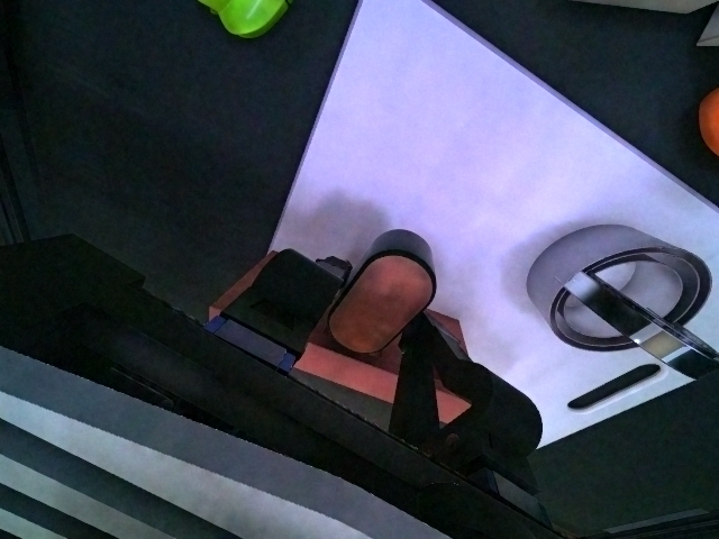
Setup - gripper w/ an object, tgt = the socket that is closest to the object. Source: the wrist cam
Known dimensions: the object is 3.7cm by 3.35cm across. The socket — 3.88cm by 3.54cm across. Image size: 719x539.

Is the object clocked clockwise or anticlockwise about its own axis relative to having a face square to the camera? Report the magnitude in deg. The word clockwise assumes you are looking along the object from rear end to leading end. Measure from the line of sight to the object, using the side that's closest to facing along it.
anticlockwise, 14°

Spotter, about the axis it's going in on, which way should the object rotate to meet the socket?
Counterclockwise

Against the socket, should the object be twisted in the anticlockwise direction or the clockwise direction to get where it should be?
anticlockwise

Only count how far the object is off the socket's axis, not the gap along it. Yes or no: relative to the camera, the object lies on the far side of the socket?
No

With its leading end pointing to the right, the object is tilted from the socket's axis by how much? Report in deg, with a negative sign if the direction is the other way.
-12

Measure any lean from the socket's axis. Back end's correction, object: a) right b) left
b
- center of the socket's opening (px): (356, 327)
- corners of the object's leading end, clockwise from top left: (346, 306), (365, 318), (354, 355), (331, 340)
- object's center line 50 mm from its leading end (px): (397, 272)
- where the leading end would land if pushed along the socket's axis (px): (346, 335)
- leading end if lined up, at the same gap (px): (360, 320)
